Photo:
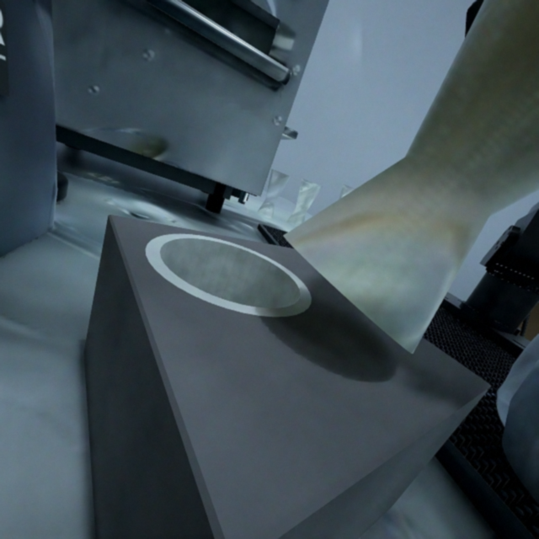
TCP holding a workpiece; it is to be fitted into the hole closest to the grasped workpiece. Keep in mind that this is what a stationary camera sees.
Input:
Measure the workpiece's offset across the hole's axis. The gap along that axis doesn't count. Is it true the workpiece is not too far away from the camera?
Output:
Yes
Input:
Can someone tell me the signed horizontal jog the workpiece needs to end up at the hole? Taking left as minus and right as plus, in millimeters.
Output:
-32.6 mm
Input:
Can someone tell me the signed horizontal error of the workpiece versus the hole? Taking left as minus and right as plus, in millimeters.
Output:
+32.6 mm
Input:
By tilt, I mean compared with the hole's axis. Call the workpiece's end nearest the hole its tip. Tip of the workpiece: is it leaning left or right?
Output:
Left.
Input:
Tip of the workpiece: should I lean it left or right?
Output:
Right.
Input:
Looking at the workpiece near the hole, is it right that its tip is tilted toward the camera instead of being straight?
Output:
Yes
